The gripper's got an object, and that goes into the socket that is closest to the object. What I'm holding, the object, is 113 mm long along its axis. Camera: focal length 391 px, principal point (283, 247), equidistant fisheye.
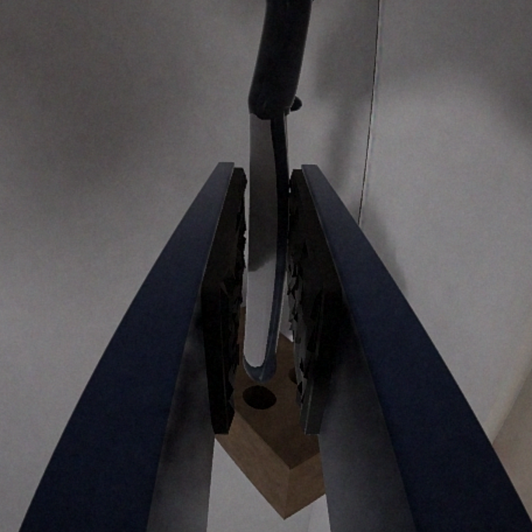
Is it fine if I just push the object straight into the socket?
No. Tilt the object's rear end 15 degrees farther from the camera, pivoting on its leading end. Then guide it straight in.
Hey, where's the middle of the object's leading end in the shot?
(259, 373)
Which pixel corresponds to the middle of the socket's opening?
(259, 397)
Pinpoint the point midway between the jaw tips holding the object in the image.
(266, 219)
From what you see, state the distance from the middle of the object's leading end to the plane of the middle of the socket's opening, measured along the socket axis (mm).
10.7 mm
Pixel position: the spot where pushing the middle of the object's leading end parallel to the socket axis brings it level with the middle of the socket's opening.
(259, 397)
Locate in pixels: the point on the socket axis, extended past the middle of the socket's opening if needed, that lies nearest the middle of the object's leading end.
(259, 373)
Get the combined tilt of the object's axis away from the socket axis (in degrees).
15 degrees
